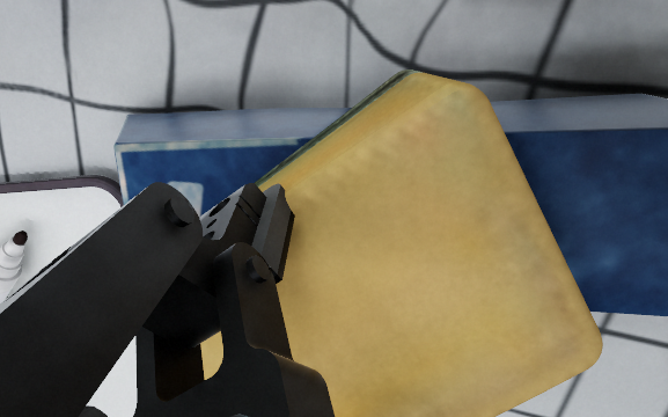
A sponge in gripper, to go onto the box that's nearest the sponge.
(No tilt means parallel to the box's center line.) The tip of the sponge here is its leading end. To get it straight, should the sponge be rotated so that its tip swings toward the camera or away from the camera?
Toward the camera
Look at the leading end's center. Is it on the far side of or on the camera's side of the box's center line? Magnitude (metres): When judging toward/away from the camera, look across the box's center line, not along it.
Far side, 0.016 m
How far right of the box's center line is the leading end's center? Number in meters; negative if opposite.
-0.013
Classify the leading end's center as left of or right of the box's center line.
Left
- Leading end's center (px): (336, 270)
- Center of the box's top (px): (394, 223)
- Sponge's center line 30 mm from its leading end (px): (320, 321)
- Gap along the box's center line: 0.009 m
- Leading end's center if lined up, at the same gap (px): (392, 236)
